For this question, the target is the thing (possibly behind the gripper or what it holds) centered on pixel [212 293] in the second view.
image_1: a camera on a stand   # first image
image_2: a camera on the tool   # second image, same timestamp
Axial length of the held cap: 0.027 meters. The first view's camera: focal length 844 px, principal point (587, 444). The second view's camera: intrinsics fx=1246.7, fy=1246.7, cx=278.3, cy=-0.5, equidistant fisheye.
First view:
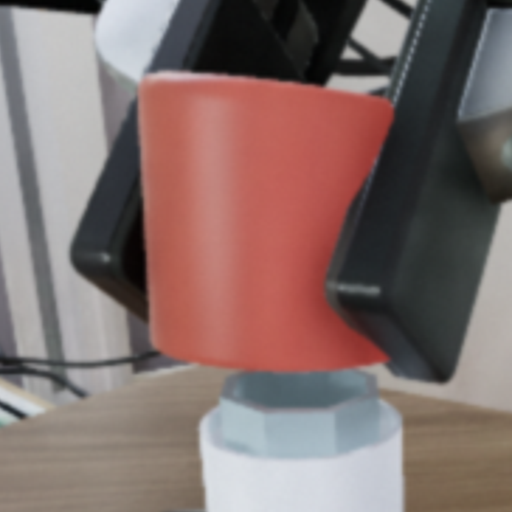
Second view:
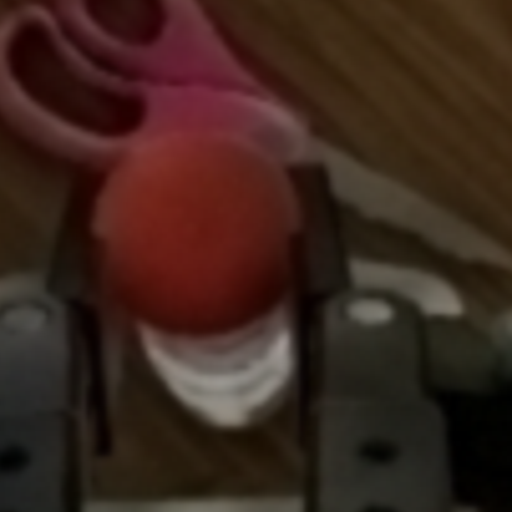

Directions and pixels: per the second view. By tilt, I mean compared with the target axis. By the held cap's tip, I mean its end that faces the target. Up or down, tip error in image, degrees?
Up 6°

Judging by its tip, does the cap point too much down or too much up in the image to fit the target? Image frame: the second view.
up

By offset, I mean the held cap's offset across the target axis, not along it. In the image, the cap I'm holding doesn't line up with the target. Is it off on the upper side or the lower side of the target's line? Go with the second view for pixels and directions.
upper

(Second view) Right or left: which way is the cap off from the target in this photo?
It's off to the left.
